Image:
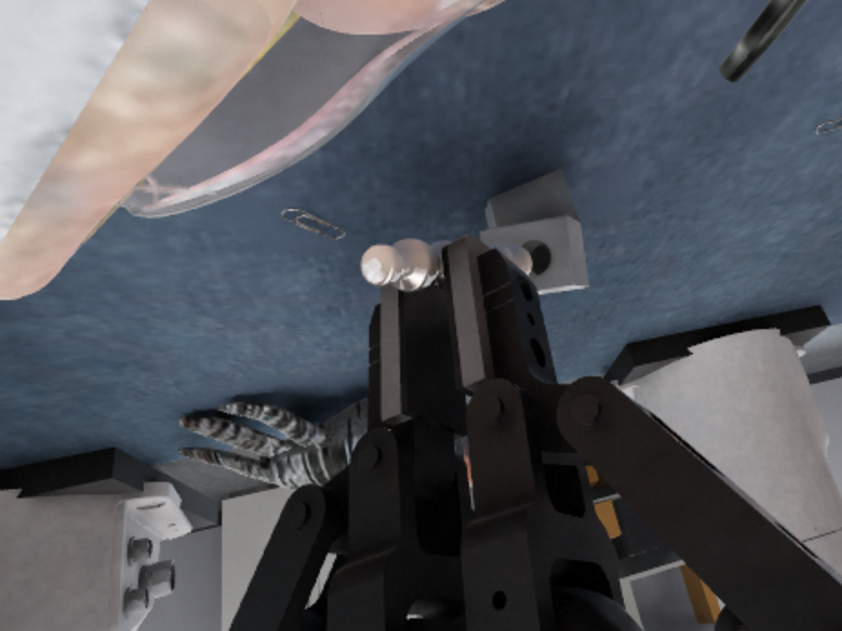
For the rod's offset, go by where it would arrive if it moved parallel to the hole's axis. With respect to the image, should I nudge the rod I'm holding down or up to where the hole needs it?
up

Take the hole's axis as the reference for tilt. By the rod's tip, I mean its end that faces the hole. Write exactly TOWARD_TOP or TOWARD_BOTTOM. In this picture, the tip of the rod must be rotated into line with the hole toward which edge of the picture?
TOWARD_BOTTOM

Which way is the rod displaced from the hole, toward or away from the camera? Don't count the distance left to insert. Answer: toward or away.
away

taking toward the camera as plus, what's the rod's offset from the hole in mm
-1.3 mm

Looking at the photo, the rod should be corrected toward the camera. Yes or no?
Yes
